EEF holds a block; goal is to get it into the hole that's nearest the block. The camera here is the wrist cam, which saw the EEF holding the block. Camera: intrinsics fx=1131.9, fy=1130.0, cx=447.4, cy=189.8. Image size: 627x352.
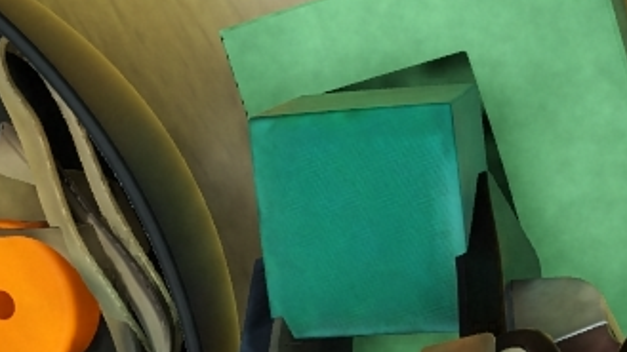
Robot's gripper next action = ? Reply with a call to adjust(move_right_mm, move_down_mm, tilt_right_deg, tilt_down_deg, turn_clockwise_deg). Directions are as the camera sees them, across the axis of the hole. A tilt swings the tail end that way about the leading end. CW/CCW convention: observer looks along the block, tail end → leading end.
adjust(-0.2, -0.5, 0, 0, -12)
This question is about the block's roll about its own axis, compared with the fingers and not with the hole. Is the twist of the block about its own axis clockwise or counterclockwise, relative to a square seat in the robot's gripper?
Clockwise
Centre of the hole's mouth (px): [406, 180]
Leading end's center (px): [398, 191]
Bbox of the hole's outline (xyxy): [284, 48, 530, 302]
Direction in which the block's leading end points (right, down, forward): [0.21, -0.22, 0.95]
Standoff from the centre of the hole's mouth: 6.4 mm
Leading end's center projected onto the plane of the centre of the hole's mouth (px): [407, 183]
